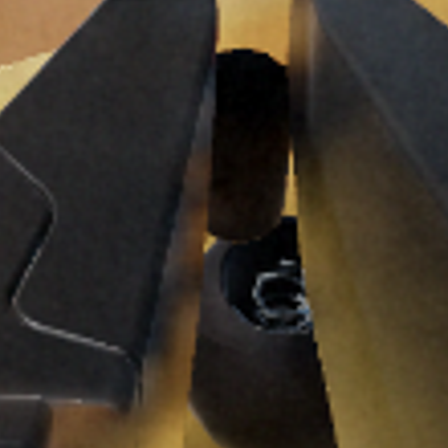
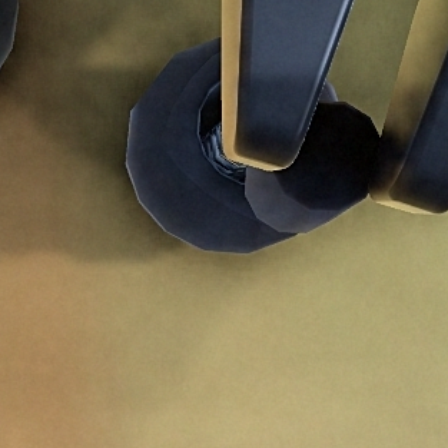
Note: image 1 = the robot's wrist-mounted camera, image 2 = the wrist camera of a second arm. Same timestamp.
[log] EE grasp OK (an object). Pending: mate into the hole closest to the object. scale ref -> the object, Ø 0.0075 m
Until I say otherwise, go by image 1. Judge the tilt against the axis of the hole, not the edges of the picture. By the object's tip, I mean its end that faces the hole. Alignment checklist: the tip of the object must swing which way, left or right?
right
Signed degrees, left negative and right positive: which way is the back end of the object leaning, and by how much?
+6°
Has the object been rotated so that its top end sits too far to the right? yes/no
yes
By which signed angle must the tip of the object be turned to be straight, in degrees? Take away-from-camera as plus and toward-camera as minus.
+3°
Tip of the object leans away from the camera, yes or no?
No
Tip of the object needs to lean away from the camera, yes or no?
Yes
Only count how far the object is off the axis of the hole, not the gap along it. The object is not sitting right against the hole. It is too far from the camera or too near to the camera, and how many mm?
Too far from the camera, by 4.2 mm.
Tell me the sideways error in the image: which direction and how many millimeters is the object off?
Left, 3.6 mm
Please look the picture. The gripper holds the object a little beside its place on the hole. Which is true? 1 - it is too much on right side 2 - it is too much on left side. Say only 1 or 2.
2
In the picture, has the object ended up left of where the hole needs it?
Yes
